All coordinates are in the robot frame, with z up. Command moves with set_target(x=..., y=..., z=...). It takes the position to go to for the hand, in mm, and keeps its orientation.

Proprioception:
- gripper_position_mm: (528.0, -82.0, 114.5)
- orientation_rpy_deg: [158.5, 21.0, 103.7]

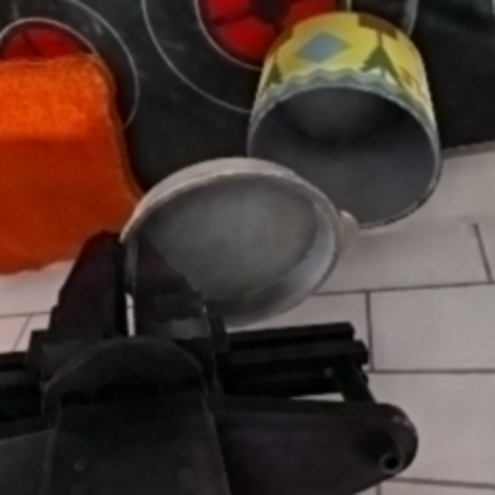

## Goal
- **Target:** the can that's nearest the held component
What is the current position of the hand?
(528.0, -82.0, 114.5)
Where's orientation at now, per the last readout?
[158.5, 21.0, 103.7]
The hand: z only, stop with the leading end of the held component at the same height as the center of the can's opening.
set_target(x=528.0, y=-82.0, z=77.1)
